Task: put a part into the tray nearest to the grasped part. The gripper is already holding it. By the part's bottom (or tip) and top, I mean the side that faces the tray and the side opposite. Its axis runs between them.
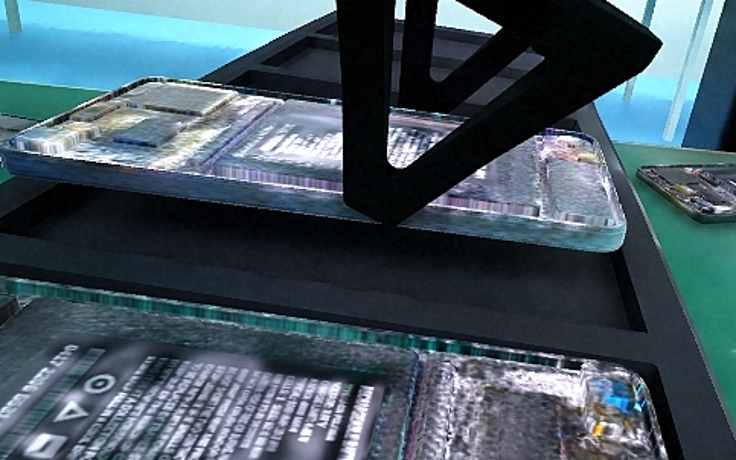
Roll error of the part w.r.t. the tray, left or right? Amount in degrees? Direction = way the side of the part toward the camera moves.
0 degrees
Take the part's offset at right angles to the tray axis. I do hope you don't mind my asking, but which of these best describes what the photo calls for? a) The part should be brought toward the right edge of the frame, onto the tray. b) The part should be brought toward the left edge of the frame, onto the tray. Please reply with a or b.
a
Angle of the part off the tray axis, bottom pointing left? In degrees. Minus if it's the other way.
-1
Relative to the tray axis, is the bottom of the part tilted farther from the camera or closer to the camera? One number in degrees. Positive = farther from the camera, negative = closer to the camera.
0
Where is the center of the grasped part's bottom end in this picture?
(346, 161)
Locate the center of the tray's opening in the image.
(354, 212)
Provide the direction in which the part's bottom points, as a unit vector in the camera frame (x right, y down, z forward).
[-0.13, 0.90, 0.41]
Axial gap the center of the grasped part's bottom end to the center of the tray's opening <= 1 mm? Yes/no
No
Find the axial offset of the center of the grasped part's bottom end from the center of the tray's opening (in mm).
18
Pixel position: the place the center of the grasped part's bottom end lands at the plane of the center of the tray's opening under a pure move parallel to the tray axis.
(343, 212)
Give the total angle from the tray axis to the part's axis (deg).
2
